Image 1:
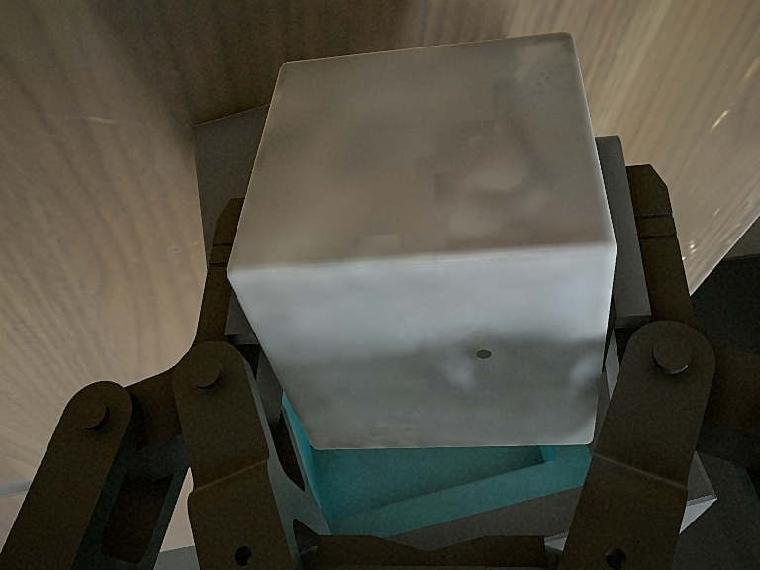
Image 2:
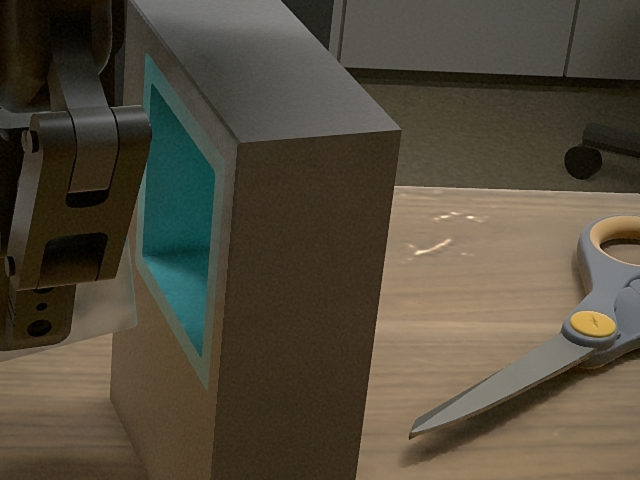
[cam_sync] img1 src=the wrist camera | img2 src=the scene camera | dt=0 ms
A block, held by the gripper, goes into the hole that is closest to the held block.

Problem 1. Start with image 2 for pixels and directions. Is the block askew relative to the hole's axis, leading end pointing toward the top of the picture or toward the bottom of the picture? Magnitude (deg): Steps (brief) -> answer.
Leading end at (106, 196)
10 mm back along its center line: (71, 205)
If it were straight, that would be at (71, 199)
The difference has a component of 5.3 px toward the bottom of the picture
At about 3.61 px/mm, that's 5.3 / 3.61 = 1.5 mm
Its tail end leans asin(1.5 / 10) = 9° that way, so its leading end points toward the top of the picture
Answer: up, 9°

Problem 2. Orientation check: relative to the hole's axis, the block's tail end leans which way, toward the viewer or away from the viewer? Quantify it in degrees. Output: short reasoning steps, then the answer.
If it were straight, the block would be seen about 76° from end-on
It's seen about 83° from end-on
Its tail end leans 83 - 76 = 7° away from the viewer, so its leading end points toward the viewer
Answer: away, 7°

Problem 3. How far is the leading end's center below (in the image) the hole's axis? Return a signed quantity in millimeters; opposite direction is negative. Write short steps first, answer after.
Leading end at (106, 196), hole at (175, 217)
Gap along the axis ≈ 16.4 mm
Pushed straight in, it lands at (162, 191)
Its miss has a component of 27.3 px toward the top of the picture
Scale that way ≈ 3.58 px/mm
Offset = 27.3 / 3.58 = 7.6 mm
Answer: -7.6

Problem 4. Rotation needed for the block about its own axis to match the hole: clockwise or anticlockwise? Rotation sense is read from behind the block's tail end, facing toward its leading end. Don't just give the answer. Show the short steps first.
Across its leading end, its midline runs from (97, 125) to (114, 262)
Matched to the hole, that would run from (91, 112) to (119, 275)
So it's rolled about 14° clockwise
Answer: anticlockwise

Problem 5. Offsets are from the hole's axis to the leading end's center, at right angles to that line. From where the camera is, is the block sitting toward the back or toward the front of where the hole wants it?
back

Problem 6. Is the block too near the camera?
No

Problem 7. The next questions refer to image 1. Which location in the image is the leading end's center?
(448, 336)

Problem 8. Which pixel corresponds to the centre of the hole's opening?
(399, 374)

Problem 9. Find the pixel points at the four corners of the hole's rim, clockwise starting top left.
(266, 304), (482, 245), (559, 459), (301, 527)

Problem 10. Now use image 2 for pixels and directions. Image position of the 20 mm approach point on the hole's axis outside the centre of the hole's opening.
(105, 224)

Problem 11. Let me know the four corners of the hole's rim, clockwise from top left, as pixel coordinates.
(151, 81), (215, 172), (201, 359), (141, 256)

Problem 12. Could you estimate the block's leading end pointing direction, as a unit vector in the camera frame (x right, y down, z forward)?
[0.94, -0.24, 0.24]

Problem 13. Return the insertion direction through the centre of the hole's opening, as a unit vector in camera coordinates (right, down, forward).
[0.93, -0.10, 0.36]

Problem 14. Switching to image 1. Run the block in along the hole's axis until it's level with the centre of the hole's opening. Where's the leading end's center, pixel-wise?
(453, 366)
